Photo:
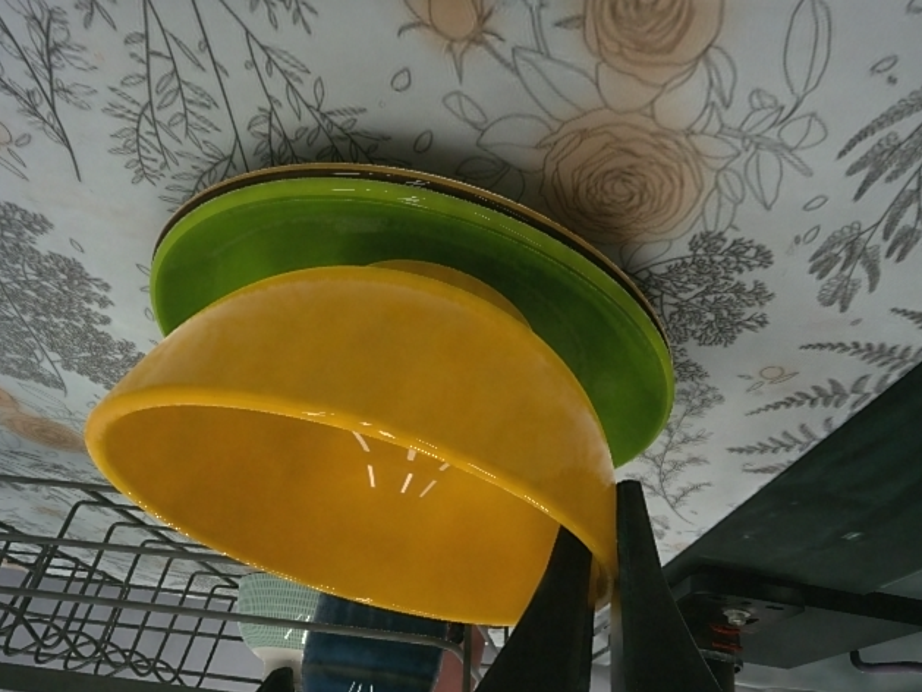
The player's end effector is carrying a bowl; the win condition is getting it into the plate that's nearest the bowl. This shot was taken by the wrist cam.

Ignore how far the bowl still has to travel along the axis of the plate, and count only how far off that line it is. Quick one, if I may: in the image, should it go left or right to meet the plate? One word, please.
left
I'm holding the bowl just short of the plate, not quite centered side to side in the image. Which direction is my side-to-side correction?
Leftward.
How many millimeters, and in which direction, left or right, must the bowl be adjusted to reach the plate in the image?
2.1 mm, left
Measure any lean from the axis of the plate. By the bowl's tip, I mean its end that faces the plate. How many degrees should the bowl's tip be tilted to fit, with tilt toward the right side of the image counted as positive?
-5°
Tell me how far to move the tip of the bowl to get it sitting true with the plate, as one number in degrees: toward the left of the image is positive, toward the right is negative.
5°
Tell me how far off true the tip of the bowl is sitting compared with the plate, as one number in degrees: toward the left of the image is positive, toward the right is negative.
-5°
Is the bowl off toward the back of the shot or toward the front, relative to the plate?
Toward the front
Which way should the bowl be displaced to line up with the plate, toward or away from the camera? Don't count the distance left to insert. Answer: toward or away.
away
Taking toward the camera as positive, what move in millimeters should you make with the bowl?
-33.4 mm
